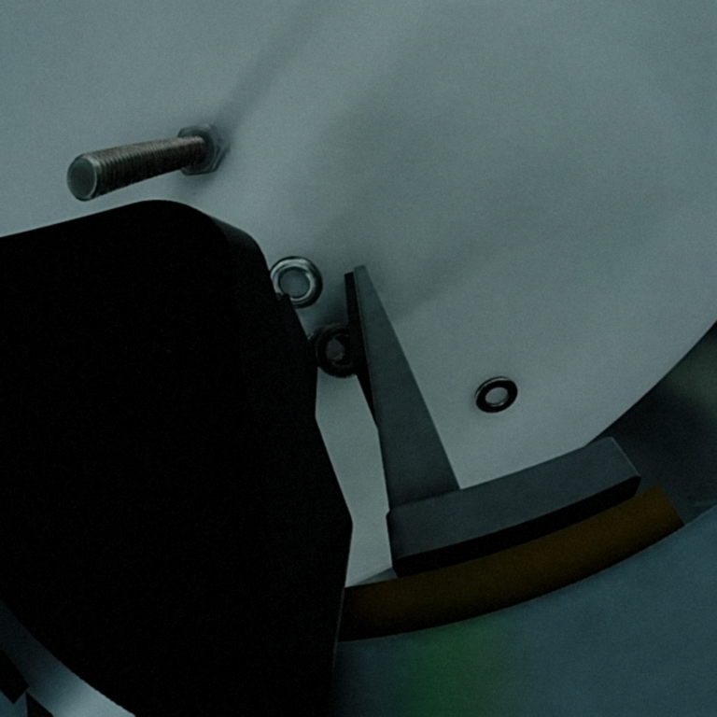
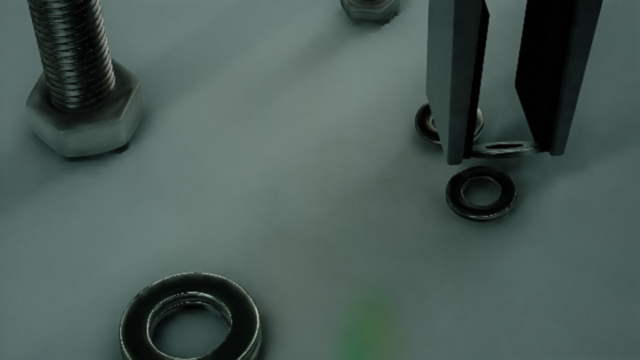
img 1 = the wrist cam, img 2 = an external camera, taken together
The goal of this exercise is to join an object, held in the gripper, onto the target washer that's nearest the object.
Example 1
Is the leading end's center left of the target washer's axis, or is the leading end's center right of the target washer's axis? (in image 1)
right
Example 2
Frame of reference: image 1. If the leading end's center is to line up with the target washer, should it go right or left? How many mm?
left, 4.8 mm
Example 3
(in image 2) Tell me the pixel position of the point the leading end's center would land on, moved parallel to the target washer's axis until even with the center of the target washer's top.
[503, 176]
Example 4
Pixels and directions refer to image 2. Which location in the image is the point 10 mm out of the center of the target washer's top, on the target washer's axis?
[482, 165]
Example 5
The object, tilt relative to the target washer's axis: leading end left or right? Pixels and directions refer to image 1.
right
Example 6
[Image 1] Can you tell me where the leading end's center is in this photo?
[342, 350]
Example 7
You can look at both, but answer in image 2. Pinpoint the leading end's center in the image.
[504, 153]
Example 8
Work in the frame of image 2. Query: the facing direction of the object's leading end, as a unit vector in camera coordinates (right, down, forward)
[0.07, 0.99, 0.14]
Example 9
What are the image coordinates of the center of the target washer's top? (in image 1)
[329, 349]
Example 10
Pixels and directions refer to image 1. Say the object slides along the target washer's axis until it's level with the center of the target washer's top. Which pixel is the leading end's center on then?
[344, 336]
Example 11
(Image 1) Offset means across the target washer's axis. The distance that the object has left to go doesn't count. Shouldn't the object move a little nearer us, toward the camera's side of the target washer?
No
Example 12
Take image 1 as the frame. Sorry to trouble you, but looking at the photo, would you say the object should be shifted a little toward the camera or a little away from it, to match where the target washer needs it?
away
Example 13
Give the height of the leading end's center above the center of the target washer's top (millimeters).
9.2 mm
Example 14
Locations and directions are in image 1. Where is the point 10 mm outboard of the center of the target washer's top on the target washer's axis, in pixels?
[327, 365]
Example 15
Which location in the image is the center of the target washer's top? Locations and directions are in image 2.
[481, 190]
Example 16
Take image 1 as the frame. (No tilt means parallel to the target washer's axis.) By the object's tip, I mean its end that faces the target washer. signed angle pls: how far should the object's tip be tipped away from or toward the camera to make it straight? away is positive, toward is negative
-37°
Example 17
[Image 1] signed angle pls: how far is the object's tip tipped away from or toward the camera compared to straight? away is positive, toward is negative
+37°
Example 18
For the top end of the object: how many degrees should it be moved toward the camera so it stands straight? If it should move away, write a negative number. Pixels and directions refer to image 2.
+38°
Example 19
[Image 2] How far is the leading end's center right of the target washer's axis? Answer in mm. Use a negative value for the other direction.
6.0
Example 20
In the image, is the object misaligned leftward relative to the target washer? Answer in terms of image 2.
No
